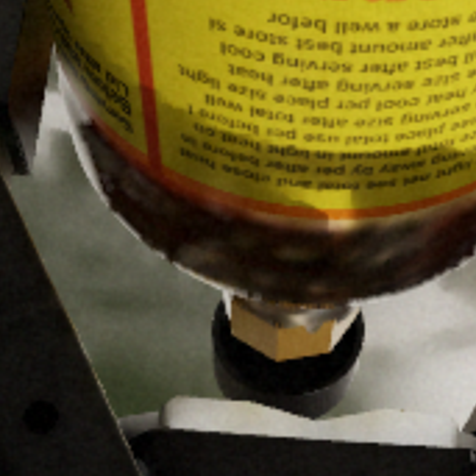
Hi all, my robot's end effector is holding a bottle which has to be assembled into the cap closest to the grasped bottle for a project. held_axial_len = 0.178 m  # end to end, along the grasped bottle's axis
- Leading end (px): (289, 302)
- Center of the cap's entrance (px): (288, 326)
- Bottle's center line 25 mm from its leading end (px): (295, 227)
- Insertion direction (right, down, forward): [-0.11, 0.54, 0.83]
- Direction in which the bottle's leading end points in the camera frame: [-0.10, 0.54, 0.84]
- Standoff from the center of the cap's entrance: 11.9 mm
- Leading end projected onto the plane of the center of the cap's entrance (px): (286, 333)

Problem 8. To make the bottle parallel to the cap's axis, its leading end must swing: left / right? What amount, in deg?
Left, 1°

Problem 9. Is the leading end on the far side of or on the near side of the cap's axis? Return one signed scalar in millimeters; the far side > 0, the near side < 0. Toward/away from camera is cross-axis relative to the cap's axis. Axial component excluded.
-1.6

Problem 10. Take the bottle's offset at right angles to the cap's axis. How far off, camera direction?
1.6 mm too close to the camera.
